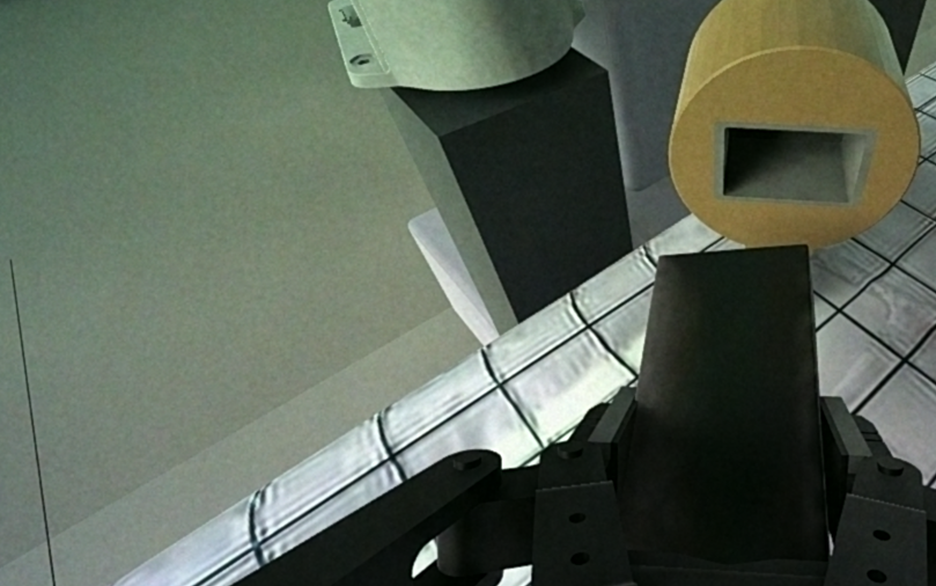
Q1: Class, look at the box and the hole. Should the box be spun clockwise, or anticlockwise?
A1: clockwise
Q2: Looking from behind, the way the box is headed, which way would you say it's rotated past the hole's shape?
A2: Counterclockwise.
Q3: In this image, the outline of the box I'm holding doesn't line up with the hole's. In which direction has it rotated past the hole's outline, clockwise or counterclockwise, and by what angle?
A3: Counterclockwise, 11°.
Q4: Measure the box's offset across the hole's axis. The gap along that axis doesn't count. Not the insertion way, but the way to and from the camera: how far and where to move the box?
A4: 14 mm closer to the camera
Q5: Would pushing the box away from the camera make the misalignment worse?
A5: Yes
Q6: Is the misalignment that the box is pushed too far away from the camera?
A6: Yes
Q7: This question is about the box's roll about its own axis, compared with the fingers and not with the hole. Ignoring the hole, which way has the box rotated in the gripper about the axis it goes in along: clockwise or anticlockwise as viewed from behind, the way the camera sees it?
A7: anticlockwise
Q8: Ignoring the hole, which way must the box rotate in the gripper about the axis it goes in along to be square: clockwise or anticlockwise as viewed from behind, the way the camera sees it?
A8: clockwise
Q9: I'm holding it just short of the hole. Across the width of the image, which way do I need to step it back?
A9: To the right.
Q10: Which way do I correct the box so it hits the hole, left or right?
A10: right
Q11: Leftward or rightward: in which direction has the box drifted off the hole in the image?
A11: Leftward
